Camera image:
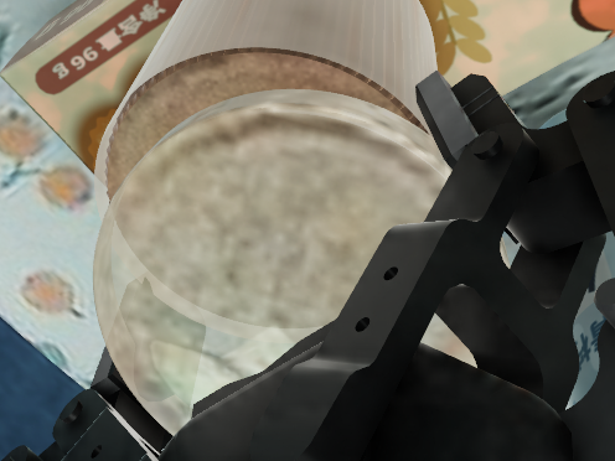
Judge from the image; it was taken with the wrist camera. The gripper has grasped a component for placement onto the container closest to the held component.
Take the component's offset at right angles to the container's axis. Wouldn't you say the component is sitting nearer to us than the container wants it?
No

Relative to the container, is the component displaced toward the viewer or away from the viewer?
Away from the viewer

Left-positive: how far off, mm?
-9.4 mm

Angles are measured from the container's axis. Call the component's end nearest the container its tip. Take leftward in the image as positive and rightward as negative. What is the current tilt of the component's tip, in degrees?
-4°

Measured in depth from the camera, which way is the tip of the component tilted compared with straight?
Away from the camera

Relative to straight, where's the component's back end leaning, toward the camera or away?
It's leaning toward the camera.

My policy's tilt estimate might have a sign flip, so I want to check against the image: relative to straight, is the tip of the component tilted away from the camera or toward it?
The tip is tilted away from the camera.
